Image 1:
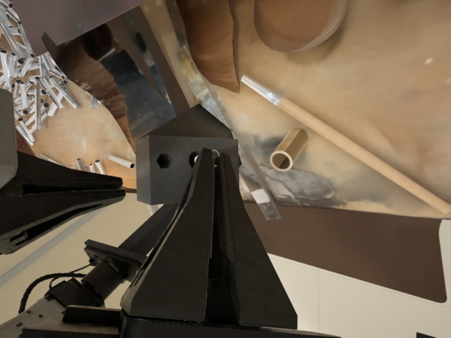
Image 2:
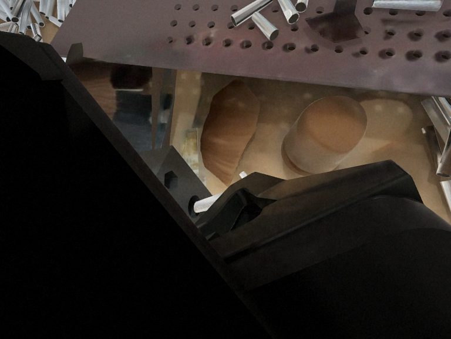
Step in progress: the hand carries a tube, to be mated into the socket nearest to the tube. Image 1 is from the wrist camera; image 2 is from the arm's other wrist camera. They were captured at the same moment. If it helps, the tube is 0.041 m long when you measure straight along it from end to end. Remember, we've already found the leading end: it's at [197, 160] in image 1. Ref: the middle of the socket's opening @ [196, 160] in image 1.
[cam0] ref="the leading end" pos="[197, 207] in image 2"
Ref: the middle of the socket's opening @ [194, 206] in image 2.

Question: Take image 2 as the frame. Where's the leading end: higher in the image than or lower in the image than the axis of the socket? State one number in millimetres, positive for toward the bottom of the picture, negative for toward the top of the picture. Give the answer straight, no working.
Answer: 0.3
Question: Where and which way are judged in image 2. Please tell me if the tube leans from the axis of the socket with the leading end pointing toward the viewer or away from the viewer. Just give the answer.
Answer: Away
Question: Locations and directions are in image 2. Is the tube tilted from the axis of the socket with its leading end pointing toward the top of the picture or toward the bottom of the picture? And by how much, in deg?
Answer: 8° down
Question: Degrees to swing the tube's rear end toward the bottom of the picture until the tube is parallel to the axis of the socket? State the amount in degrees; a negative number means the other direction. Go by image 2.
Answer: 8
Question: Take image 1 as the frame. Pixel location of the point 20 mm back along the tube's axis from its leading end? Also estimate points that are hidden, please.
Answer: [204, 159]
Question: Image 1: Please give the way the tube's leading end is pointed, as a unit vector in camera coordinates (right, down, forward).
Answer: [-0.30, 0.00, 0.95]
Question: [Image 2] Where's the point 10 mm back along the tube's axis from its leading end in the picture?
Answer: [209, 203]
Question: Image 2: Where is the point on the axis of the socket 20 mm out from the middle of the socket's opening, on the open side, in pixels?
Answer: [227, 204]
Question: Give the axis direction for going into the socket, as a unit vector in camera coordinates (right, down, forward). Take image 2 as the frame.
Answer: [-0.86, 0.13, 0.49]
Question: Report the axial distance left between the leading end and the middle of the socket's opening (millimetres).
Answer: 1.4
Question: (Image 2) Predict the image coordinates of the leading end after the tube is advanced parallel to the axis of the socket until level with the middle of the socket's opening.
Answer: [194, 207]
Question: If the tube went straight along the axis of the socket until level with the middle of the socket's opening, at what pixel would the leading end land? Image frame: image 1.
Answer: [196, 160]
